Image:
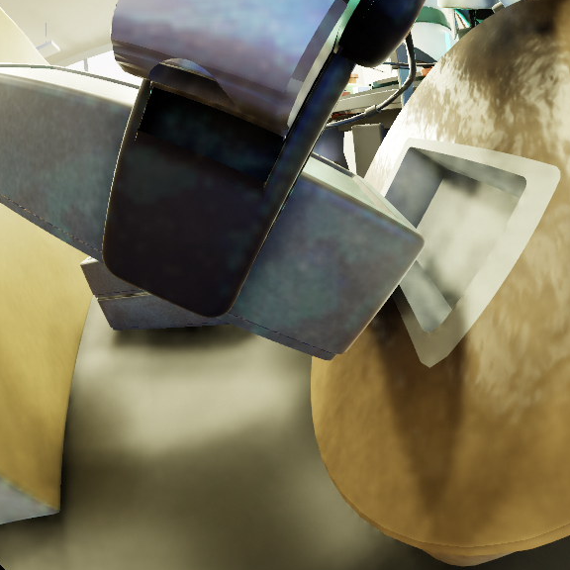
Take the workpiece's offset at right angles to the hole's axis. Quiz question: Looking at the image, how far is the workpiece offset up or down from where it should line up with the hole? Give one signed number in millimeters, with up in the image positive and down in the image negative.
-14.1 mm

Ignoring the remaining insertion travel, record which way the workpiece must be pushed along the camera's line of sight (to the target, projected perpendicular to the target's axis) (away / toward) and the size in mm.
Toward, 6.0 mm

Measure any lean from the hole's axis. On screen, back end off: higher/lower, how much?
Higher, 4°
